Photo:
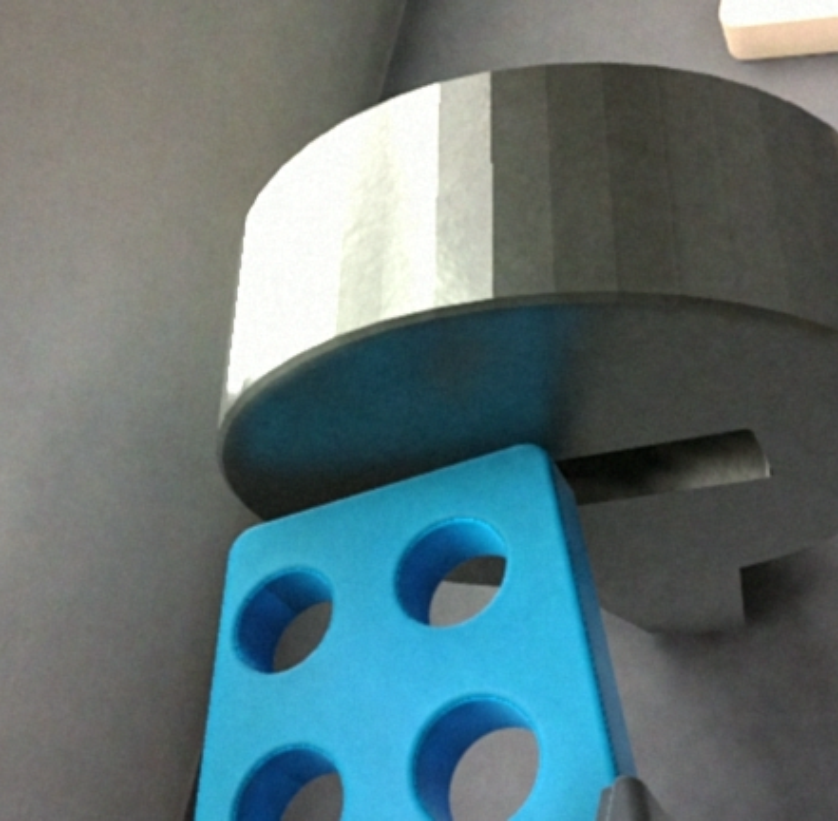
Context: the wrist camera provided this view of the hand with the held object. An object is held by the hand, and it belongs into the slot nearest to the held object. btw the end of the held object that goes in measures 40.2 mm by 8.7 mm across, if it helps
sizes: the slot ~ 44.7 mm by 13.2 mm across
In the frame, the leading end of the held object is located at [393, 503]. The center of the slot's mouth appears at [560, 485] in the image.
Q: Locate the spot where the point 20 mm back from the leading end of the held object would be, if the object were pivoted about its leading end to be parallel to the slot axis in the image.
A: [386, 681]
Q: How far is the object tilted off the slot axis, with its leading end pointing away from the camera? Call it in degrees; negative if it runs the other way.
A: +13
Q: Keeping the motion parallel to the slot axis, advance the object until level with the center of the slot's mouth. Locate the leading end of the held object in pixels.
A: [394, 480]
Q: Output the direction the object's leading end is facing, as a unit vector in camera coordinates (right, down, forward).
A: [-0.05, -0.77, 0.64]
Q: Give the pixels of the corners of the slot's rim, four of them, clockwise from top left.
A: [360, 493], [751, 427], [774, 476], [410, 530]
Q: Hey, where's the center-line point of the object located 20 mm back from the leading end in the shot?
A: [402, 666]
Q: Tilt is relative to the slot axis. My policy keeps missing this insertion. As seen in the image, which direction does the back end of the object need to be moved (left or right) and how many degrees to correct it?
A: Left, 5 degrees
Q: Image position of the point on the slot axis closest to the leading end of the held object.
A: [561, 509]
